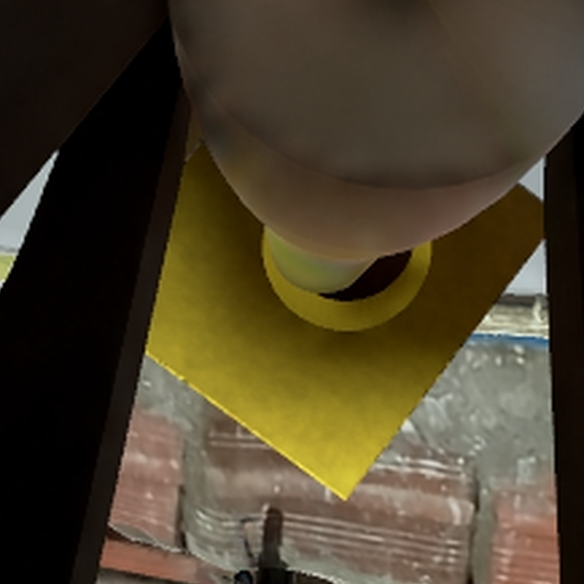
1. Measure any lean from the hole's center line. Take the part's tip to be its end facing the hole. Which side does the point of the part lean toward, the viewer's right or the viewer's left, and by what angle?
The viewer's left, 5°
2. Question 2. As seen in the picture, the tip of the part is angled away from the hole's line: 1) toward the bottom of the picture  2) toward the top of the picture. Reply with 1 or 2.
1
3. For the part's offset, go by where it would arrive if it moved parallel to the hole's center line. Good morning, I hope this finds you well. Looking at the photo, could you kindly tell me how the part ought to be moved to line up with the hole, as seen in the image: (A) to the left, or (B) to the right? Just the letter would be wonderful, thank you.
B
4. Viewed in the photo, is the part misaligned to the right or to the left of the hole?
Left
